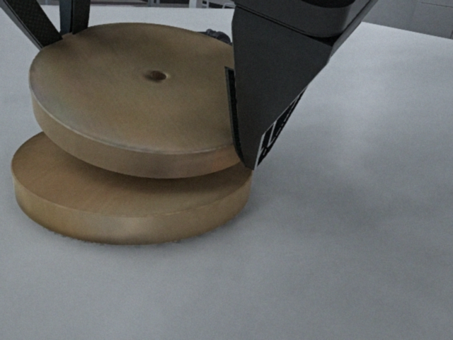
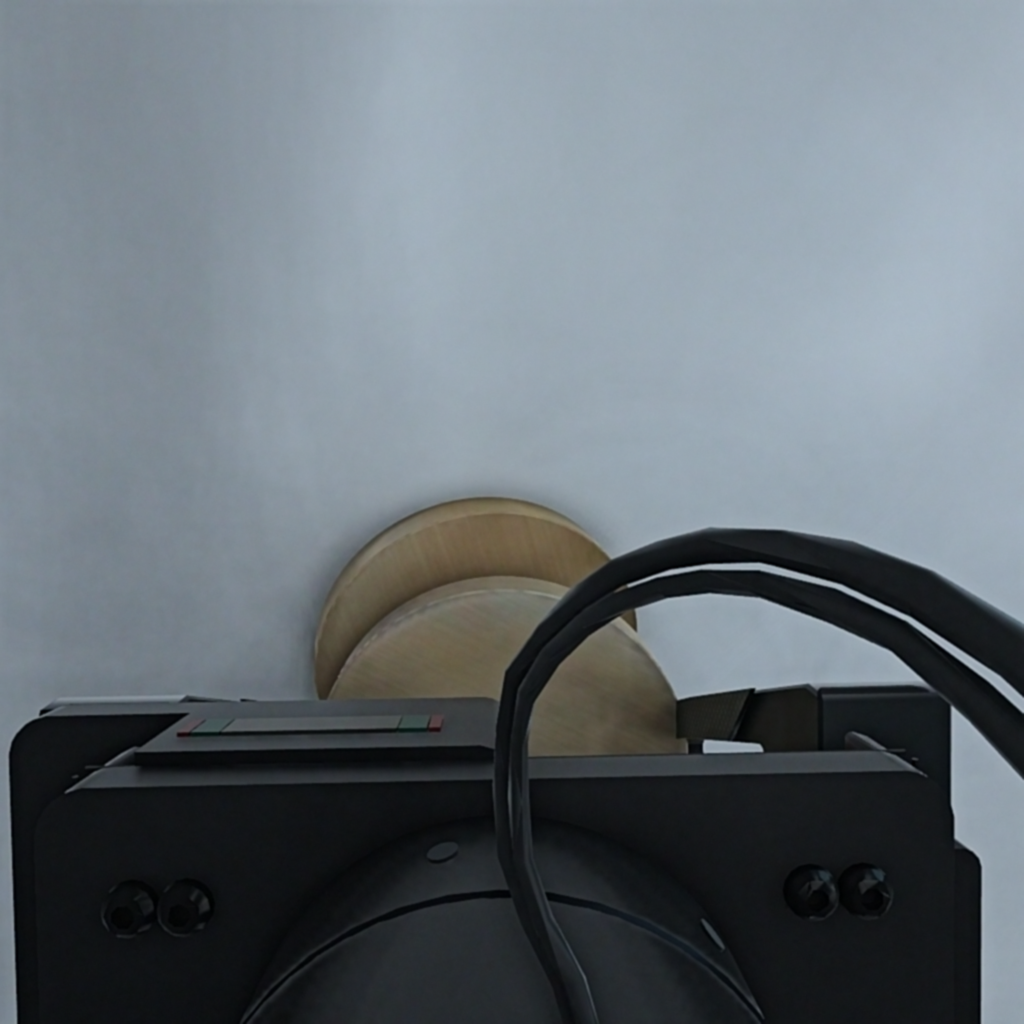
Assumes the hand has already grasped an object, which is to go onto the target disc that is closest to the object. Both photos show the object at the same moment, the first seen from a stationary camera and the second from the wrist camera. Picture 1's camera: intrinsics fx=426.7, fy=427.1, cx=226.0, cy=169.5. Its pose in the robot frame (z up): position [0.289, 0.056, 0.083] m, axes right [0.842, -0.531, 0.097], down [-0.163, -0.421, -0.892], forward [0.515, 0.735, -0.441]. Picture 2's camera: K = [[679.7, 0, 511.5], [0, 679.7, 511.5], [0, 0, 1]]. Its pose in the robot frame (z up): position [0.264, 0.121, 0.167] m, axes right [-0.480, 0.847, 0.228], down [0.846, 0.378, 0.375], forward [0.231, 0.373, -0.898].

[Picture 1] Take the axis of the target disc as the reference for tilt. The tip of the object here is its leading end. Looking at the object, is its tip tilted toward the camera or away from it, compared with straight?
away

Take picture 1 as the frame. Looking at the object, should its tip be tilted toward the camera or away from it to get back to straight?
toward

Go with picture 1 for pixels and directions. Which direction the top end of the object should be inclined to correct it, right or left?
It should be inclined to the left.

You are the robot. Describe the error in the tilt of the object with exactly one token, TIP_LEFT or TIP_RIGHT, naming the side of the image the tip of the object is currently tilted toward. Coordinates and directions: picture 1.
TIP_LEFT

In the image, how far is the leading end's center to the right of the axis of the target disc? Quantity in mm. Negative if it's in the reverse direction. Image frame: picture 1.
+6.6

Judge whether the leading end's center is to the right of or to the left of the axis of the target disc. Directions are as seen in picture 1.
right

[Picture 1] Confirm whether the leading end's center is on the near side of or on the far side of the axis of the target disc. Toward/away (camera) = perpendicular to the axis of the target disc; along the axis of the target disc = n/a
far side

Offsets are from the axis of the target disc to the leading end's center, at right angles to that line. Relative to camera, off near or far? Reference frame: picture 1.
Far
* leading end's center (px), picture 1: (156, 99)
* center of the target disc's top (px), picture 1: (138, 152)
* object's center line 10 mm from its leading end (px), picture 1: (158, 77)
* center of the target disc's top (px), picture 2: (484, 664)
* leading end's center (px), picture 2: (502, 744)
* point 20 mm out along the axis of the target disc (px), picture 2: (500, 710)
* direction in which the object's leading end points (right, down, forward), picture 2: [-0.02, -0.20, 0.98]
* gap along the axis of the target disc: 18.8 mm
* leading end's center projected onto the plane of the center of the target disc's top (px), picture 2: (487, 698)
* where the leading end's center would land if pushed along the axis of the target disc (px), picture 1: (155, 143)
